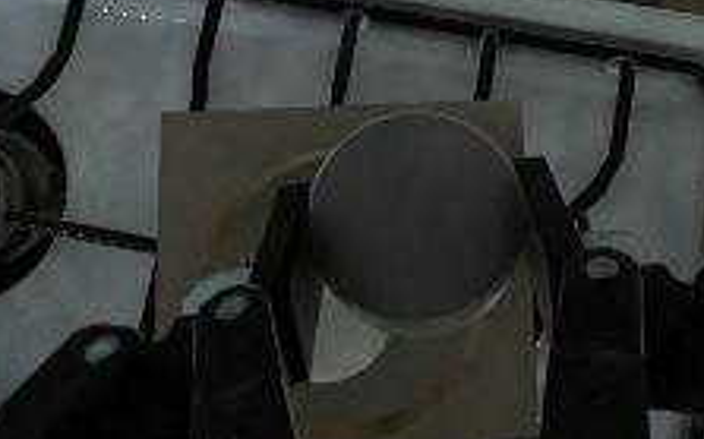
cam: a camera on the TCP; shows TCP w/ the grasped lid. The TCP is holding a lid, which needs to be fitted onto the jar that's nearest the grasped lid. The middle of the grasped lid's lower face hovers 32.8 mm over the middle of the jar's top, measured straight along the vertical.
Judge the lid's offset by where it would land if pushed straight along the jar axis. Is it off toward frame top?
Yes
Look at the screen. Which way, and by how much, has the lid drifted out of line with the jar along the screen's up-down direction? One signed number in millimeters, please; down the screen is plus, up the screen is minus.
-22 mm
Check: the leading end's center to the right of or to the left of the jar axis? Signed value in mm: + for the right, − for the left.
26
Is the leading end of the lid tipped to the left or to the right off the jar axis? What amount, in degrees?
2 degrees right
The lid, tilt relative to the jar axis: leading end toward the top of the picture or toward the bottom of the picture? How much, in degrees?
21 degrees down
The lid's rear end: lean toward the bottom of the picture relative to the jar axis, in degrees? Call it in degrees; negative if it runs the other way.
-21
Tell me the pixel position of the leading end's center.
(417, 228)
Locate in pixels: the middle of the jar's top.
(320, 304)
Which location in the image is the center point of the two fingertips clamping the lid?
(416, 203)
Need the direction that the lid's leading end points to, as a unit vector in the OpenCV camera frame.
[0.05, 0.49, 0.87]
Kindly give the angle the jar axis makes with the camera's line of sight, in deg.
14
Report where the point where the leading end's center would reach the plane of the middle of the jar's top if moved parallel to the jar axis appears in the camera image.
(419, 215)
